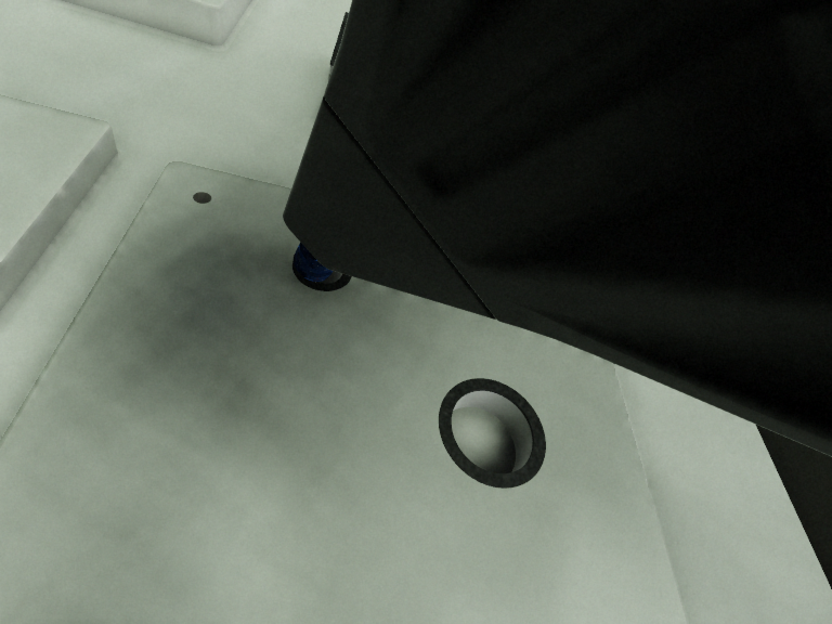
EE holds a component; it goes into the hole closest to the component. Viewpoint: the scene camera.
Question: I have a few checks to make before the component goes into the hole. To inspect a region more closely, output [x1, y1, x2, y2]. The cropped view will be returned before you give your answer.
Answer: [240, 200, 380, 340]
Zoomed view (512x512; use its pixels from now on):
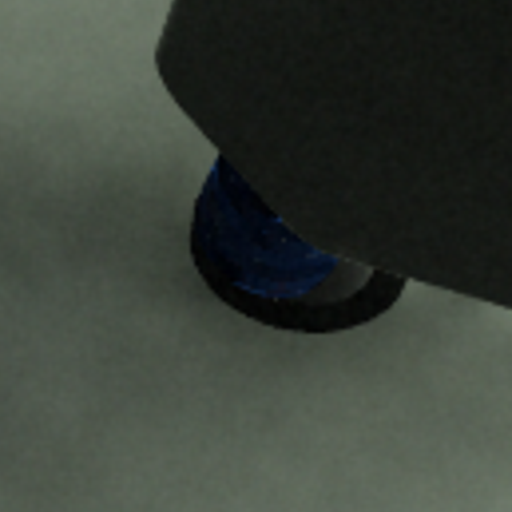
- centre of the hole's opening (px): (302, 247)
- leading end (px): (265, 234)
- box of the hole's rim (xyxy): [227, 193, 375, 304]
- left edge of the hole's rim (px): (227, 232)
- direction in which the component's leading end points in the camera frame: [-0.45, 0.40, 0.80]
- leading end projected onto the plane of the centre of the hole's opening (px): (253, 305)

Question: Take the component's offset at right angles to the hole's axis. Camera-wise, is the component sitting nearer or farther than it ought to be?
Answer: nearer

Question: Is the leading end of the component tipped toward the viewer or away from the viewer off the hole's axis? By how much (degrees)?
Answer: away, 10.7 deg

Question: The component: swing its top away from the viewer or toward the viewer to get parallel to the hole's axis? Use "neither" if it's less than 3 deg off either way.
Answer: away

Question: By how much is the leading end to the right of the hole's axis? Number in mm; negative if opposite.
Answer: -2.1

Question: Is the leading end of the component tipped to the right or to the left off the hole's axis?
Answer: left

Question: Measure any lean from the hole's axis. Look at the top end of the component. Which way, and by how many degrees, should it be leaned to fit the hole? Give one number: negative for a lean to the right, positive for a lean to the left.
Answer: +10.5°
